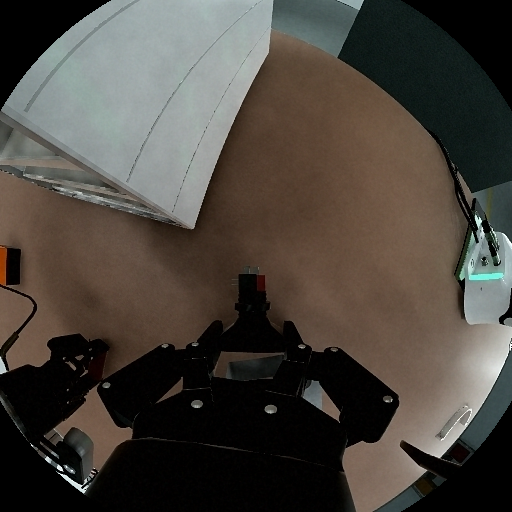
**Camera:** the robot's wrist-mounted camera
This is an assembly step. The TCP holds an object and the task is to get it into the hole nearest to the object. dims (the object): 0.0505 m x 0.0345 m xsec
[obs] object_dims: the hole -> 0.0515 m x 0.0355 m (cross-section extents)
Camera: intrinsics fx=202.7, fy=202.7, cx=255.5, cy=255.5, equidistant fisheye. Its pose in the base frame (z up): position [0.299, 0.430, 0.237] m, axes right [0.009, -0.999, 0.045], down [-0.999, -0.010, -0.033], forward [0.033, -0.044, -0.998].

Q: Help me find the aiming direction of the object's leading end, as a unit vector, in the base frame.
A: [-1.00, -0.01, 0.07]

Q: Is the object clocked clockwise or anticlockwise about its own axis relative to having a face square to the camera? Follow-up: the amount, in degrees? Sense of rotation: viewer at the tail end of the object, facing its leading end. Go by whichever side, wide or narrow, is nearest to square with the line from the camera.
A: Clockwise, 4 degrees

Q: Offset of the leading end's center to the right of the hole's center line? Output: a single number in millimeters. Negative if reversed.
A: 0.0

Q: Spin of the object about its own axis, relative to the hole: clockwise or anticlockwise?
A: Clockwise

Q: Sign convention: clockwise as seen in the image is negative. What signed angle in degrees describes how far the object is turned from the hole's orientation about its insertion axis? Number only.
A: -5

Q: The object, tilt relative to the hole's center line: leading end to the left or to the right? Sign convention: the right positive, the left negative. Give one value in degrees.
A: -8

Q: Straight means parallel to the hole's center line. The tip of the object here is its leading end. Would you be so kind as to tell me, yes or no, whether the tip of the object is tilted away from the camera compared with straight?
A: No

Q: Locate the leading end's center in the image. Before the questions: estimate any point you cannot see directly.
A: (252, 345)

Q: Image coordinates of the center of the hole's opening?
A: (256, 367)

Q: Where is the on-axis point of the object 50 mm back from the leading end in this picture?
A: (252, 284)

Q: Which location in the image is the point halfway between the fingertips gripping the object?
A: (253, 331)

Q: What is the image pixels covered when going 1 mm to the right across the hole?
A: 1.2

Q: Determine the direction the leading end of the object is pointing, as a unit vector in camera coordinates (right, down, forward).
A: [0.01, 0.99, -0.11]

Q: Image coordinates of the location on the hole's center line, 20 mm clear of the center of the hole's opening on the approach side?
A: (253, 347)

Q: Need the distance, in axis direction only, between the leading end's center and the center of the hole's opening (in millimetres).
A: 21.9 mm

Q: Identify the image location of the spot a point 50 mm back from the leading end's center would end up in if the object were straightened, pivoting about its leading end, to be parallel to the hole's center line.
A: (243, 285)

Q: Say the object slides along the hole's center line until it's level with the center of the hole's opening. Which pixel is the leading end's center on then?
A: (256, 367)
